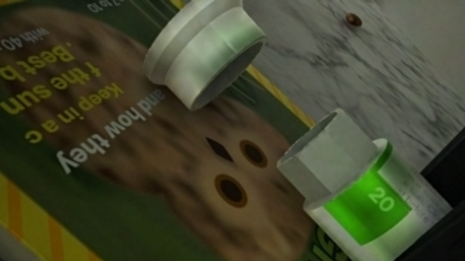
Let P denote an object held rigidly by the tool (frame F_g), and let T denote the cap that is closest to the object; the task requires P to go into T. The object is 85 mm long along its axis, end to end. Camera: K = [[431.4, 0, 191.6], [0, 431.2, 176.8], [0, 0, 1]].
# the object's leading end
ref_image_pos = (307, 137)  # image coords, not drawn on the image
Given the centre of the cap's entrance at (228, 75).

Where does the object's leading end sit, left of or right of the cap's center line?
right

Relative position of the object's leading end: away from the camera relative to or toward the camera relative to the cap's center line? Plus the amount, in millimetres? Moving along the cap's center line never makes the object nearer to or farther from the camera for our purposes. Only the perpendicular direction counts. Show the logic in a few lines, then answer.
Leading end at (307, 137), cap at (228, 75)
Gap along the axis ≈ 27.3 mm
Pushed straight in, it lands at (240, 64)
Its miss has a component of 0.2 px toward the camera
Scale that way ≈ 0.61 px/mm
Offset = 0.2 / 0.61 = 0.3 mm
Final answer: 0.3 mm toward

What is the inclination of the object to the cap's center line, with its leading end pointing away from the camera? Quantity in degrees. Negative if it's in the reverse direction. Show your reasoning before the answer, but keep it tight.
If it were straight, the object would be seen about 93° from end-on
It's seen about 97° from end-on
Its back end leans 97 - 93 = 4° away from the camera, so its leading end points toward the camera
Final answer: -4

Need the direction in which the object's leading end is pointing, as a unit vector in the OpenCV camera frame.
[-0.69, -0.72, -0.01]

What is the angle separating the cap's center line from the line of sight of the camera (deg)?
80

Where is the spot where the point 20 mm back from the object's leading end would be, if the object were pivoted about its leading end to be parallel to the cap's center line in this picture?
(358, 192)
